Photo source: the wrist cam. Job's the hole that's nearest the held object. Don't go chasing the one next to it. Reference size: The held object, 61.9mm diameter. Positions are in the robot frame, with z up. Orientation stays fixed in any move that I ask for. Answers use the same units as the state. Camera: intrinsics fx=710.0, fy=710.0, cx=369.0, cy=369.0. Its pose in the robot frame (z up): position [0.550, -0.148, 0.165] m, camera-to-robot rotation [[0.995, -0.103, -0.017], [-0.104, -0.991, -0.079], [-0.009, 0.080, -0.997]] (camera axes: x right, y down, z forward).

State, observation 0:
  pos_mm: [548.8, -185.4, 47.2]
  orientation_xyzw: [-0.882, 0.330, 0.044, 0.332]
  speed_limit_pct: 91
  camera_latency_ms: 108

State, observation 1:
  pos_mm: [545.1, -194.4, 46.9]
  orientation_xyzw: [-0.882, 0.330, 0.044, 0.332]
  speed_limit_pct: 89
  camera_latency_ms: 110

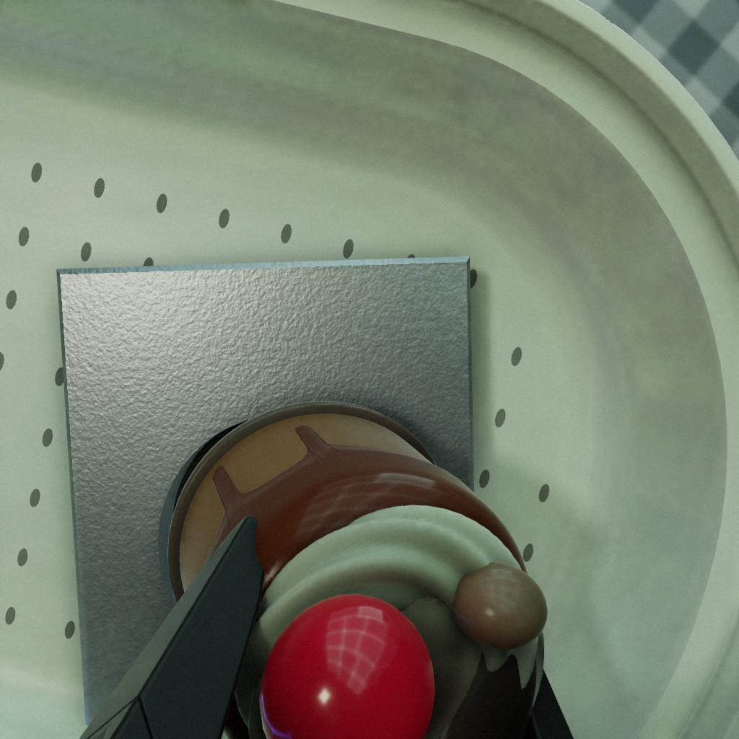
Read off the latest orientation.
[-0.882, 0.330, 0.044, 0.332]
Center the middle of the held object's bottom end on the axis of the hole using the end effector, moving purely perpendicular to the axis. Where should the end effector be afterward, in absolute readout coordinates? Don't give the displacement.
[537.6, -199.8, 46.9]
